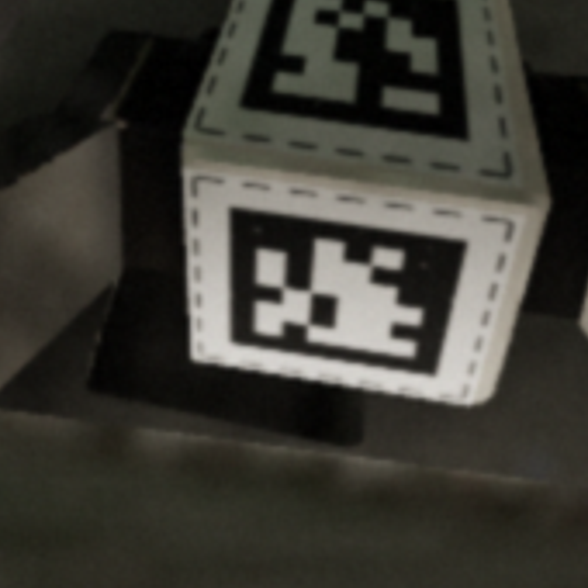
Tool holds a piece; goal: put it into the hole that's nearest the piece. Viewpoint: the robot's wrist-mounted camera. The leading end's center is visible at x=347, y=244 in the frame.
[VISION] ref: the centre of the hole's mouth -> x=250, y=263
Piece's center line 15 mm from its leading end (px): x=358, y=153
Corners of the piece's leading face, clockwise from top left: x=247, y=126, x=467, y=155, x=492, y=415, x=185, y=364
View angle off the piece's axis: 35°
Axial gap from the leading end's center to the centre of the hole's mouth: 11.6 mm
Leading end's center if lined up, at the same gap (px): x=271, y=225

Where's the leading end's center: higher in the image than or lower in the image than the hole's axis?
Lower

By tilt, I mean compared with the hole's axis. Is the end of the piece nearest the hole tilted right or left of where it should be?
right

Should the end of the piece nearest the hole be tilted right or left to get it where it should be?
left

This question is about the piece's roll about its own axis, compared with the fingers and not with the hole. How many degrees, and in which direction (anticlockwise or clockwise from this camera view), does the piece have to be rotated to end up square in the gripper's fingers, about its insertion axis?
2°, anticlockwise

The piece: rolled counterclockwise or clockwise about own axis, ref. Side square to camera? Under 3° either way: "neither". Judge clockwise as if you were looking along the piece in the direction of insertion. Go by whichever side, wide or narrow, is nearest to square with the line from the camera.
neither

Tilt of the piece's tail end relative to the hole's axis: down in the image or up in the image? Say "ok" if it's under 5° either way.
Up

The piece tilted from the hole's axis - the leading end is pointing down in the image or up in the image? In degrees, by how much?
13° down
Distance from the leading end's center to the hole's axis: 9.2 mm
